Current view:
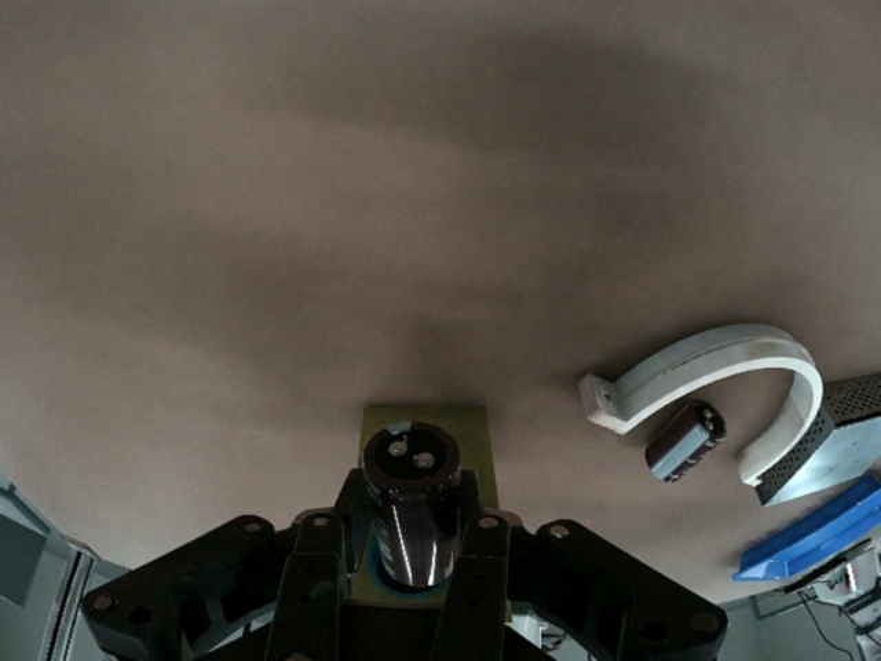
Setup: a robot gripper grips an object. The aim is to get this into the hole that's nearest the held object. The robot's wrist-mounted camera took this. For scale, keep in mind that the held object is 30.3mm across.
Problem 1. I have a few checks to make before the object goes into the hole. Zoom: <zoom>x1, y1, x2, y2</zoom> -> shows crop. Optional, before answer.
<zoom>340, 410, 560, 630</zoom>
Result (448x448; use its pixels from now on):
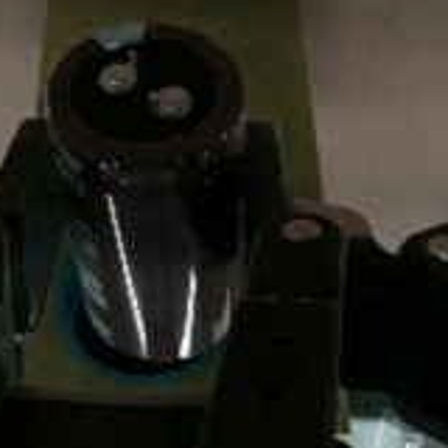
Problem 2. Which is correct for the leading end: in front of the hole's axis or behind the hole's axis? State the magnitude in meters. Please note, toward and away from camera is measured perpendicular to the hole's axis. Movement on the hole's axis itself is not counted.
0.0012 m in front
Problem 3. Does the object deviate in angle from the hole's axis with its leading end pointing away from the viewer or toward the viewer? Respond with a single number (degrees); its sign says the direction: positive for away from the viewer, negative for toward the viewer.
-12
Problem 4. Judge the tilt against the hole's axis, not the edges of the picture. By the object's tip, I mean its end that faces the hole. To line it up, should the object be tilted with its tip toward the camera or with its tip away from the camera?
Tilt it 12° with its tip away from the camera.
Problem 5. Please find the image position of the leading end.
(163,296)
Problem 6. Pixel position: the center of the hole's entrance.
(145,298)
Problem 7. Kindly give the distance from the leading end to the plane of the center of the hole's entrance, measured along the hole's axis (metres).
0.0031
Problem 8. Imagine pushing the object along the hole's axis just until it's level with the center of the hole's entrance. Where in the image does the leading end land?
(164,301)
